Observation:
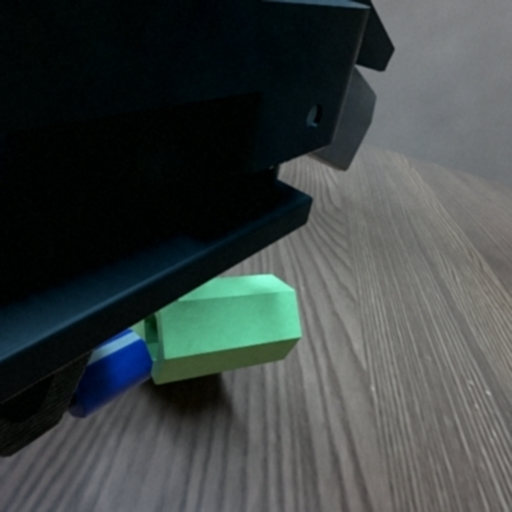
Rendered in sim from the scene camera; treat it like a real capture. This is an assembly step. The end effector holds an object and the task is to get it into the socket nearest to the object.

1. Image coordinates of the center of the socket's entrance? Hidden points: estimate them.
[150, 332]

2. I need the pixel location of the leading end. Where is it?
[135, 353]

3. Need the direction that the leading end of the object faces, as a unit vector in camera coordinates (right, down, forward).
[0.60, -0.26, 0.76]

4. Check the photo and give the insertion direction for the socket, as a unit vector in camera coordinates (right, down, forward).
[0.87, -0.03, 0.49]

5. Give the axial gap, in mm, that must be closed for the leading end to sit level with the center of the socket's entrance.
5.4 mm

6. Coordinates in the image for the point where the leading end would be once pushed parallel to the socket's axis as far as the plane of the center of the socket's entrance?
[152, 351]

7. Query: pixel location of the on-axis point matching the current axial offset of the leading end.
[134, 334]

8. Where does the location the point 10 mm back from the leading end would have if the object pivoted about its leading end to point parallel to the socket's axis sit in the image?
[102, 358]

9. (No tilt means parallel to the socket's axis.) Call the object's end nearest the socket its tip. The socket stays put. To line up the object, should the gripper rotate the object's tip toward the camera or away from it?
Rotate the tip 19° toward the camera.

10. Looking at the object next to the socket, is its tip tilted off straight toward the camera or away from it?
Its tip is tilted off away from the camera.

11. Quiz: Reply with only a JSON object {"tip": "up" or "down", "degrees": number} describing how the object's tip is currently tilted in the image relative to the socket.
{"tip": "up", "degrees": 18}

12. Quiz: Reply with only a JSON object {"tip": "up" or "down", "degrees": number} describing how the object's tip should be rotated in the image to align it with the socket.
{"tip": "down", "degrees": 18}
